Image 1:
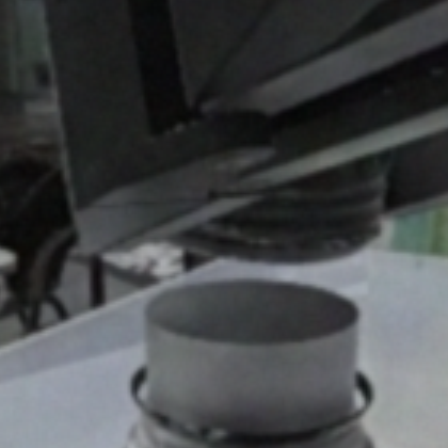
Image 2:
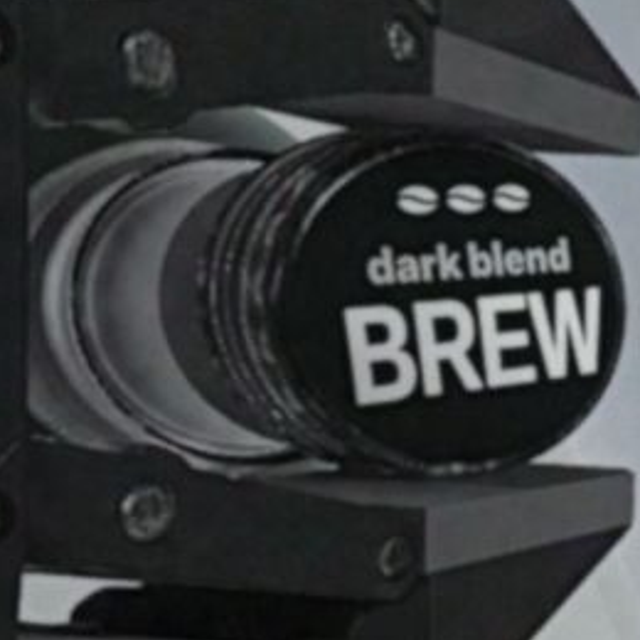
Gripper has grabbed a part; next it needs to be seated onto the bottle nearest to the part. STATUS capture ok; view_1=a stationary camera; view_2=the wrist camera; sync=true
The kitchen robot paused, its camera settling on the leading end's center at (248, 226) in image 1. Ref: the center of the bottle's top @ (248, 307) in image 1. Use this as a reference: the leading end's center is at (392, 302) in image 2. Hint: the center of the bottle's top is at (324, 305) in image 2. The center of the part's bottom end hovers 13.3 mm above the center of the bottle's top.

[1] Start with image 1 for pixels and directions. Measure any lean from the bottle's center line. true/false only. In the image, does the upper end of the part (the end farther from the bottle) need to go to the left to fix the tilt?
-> true

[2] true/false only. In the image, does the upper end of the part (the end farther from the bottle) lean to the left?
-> false

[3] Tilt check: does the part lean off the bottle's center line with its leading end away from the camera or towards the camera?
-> Away
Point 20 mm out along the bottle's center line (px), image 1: (248, 184)
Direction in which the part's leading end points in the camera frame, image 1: [-0.05, 0.94, 0.33]
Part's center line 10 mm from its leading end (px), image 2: (435, 304)
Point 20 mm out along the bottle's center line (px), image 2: (428, 300)
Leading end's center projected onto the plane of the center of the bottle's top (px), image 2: (324, 305)
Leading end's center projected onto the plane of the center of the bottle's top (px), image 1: (248, 307)
